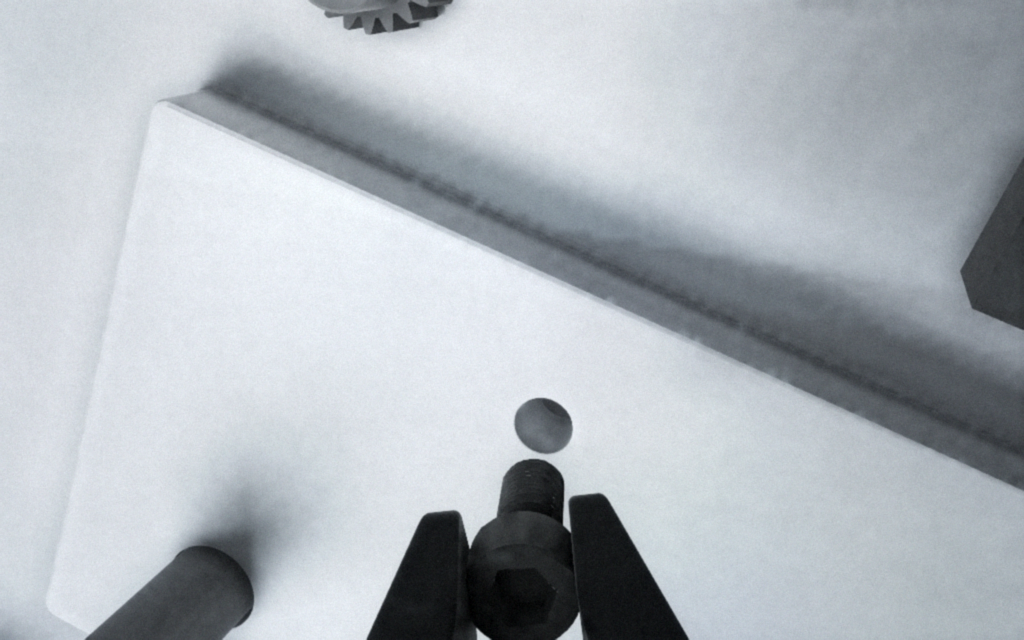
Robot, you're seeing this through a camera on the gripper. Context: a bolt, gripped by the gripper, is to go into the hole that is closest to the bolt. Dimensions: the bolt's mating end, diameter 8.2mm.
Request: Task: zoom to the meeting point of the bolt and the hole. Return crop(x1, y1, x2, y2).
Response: crop(320, 290, 670, 640)
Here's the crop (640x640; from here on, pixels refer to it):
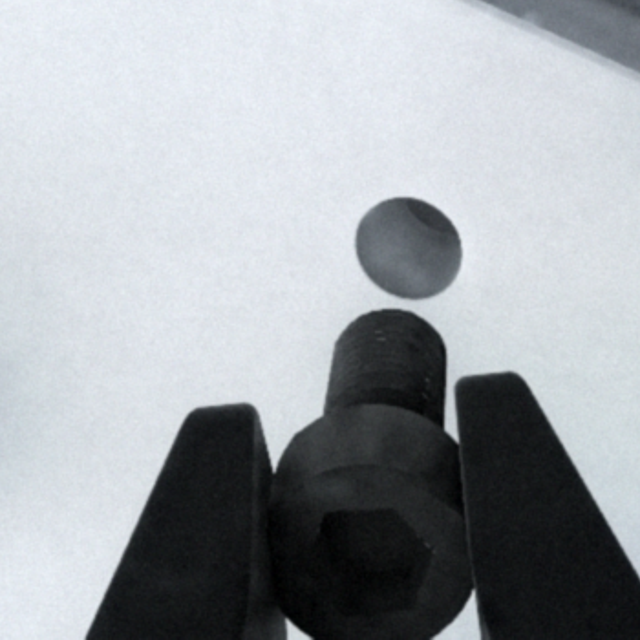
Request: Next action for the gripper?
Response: Tilt the bolt's tail end 13° left and 3° down in the image, pivoting on its leading end. Shift the bolt 4.7 mm left and 1.8 mm down in the image. Then slide it straight in.
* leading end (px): (390, 357)
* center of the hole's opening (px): (408, 249)
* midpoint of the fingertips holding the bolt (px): (345, 438)
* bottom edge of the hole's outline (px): (407, 298)
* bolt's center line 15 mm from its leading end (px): (379, 455)
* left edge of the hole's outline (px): (356, 242)
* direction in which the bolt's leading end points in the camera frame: [0.06, -0.27, 0.96]
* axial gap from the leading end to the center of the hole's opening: 22.4 mm
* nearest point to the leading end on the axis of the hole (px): (327, 371)
